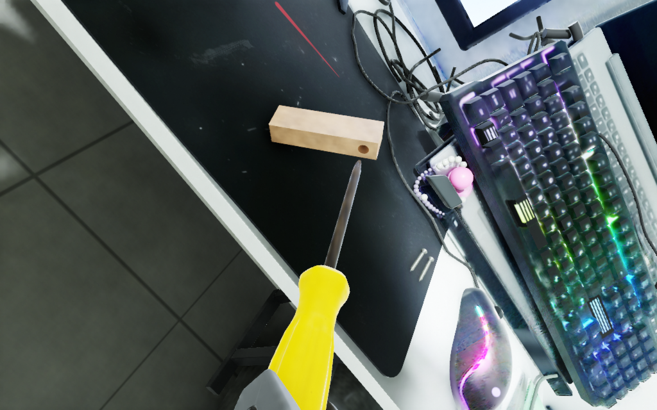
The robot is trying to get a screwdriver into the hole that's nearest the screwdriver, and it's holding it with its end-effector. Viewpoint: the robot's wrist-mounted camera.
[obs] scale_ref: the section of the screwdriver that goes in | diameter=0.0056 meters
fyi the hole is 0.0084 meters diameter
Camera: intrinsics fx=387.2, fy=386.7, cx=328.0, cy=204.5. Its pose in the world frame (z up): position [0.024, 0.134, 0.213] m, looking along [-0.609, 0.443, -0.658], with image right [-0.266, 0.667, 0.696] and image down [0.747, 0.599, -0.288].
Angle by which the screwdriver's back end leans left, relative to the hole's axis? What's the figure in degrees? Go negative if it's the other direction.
-1
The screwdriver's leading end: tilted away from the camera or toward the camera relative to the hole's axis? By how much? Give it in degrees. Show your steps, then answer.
If it were straight, the screwdriver would be seen about 45° from end-on
It's seen about 33° from end-on
Its back end leans 45 - 33 = 12° toward the camera, so its leading end points away from the camera
So: away, 12°
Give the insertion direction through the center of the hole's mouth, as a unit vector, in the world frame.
[-1.00, -0.01, 0.00]
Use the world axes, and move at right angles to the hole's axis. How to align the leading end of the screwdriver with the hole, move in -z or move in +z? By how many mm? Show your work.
Move right ≈ 0.3 mm, along [-0.01, 0.79, 0.61]
Move away from the camera ≈ 0.7 mm, along [-0.01, 0.61, -0.79]
z: 0.3 × 0.61 + 0.7 × -0.79 = -0.4 mm
So: -z, 0.4 mm
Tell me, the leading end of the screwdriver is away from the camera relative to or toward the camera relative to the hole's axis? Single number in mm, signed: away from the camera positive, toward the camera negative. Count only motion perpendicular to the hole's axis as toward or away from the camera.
-0.7
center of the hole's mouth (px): (363, 149)
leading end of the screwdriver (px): (359, 160)
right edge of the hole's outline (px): (368, 151)
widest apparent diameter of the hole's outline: 11 px
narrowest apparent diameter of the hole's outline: 8 px
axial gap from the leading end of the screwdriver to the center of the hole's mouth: 12.7 mm
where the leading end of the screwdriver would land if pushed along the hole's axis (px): (363, 148)
